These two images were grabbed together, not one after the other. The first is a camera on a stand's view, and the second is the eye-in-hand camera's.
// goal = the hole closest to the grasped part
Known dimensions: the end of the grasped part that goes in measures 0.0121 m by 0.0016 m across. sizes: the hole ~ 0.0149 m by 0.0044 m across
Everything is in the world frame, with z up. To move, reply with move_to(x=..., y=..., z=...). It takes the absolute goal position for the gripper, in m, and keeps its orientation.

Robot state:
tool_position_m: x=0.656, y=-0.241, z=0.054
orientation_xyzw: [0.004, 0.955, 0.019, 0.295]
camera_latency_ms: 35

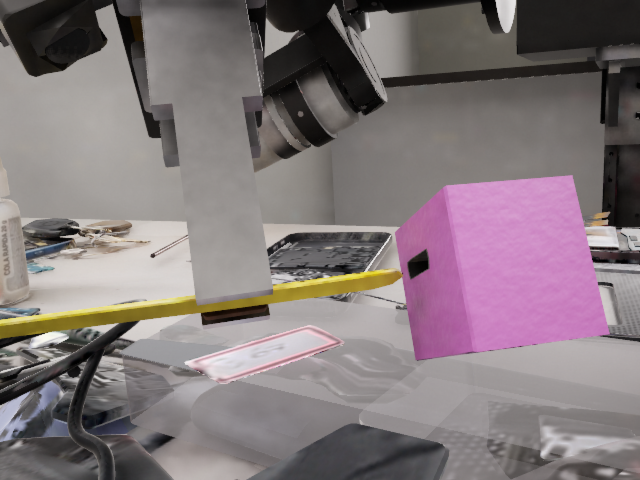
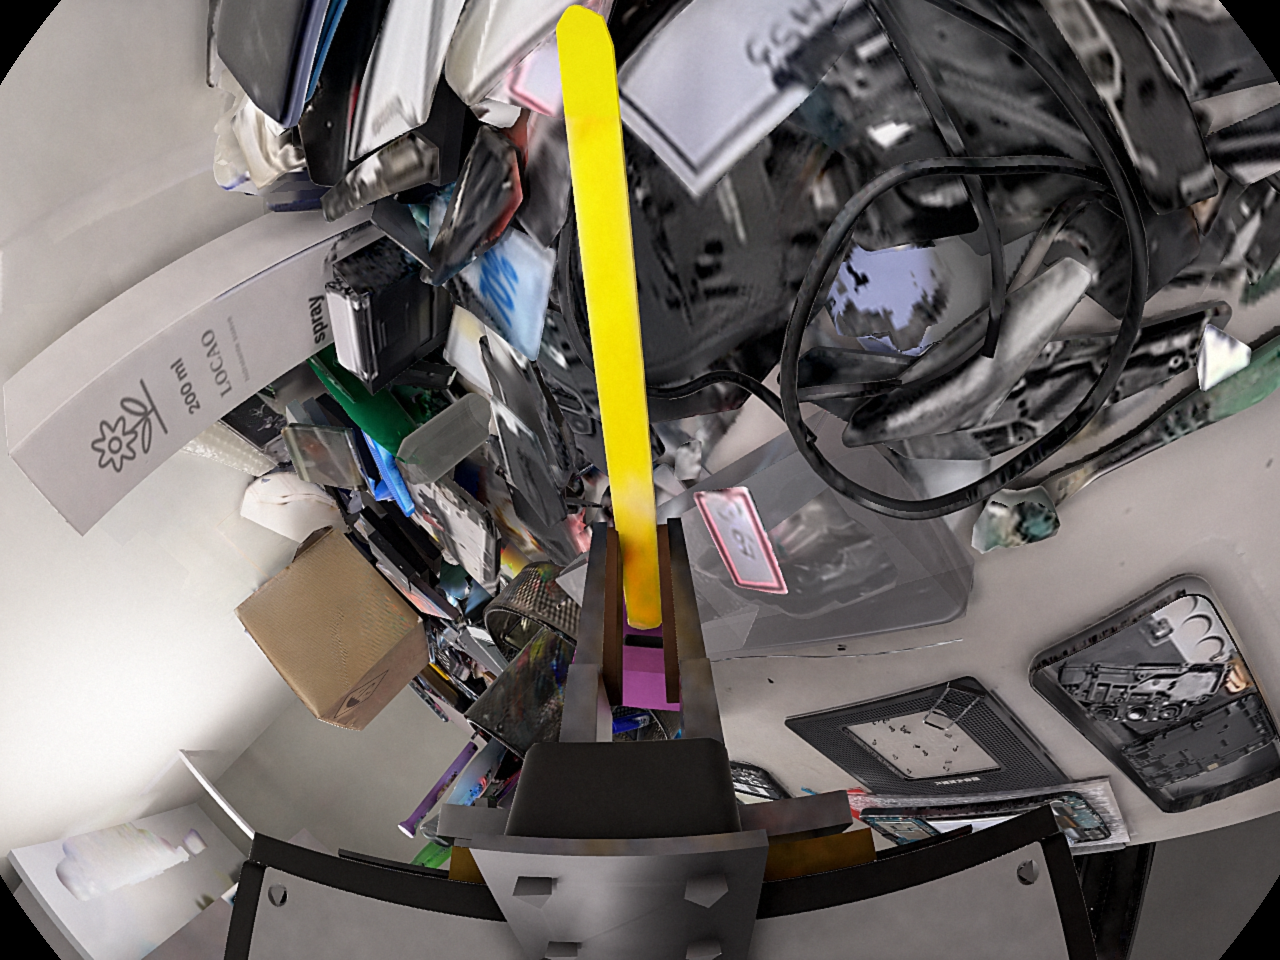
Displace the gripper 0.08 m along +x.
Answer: move_to(x=0.736, y=-0.241, z=0.054)
